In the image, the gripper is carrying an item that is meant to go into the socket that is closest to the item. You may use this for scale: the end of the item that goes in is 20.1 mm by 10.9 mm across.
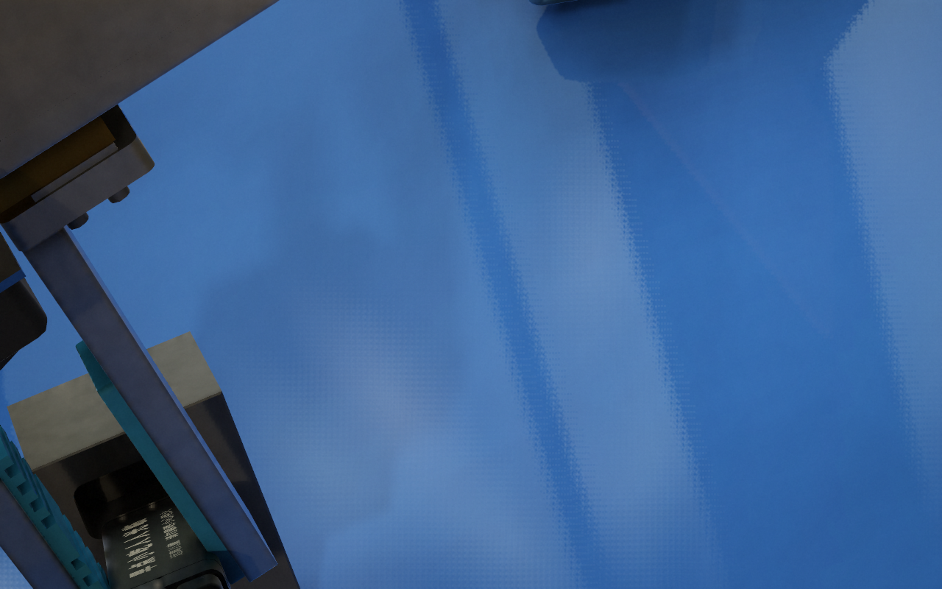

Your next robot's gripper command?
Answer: Swing the item's tail end 2° to the right and 10° away from the viewer, pivoting on its leading end. Move the item 1.8 mm to the left and 7.2 mm toward the viewer. Then slide it straight in.
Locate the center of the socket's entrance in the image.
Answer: [132, 495]
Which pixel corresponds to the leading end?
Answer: [156, 529]
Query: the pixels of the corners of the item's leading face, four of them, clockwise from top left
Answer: [97, 523], [195, 483], [216, 535], [118, 574]
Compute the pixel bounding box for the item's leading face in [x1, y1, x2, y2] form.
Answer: [97, 483, 216, 574]
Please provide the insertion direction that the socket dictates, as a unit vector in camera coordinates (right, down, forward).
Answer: [-0.23, -0.29, 0.93]
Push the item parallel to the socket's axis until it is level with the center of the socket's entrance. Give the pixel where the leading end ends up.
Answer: [154, 523]
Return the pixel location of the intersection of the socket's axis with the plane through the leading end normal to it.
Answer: [134, 500]
